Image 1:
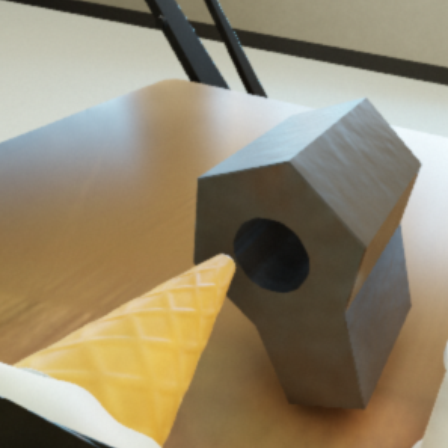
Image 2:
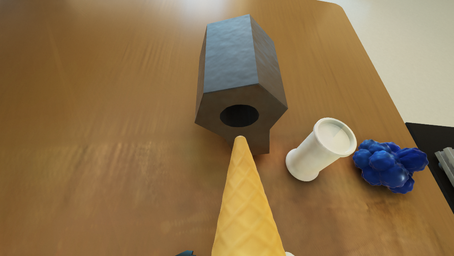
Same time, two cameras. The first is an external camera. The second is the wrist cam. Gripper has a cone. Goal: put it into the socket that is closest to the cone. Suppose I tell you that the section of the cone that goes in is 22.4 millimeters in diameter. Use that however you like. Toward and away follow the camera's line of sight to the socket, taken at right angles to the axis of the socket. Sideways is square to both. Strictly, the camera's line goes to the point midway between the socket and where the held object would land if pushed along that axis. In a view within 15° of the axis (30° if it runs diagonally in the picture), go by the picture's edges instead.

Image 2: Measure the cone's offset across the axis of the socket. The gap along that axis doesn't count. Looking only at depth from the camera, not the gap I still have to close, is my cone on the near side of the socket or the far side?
It's on the near side.

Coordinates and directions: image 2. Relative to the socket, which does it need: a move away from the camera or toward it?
away

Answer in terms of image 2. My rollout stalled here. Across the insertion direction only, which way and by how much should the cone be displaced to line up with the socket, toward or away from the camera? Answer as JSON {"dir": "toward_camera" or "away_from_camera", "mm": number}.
{"dir": "away_from_camera", "mm": 8.9}

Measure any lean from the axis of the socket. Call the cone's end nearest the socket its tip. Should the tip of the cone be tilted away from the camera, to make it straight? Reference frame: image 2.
Yes

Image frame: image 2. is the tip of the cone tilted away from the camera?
no
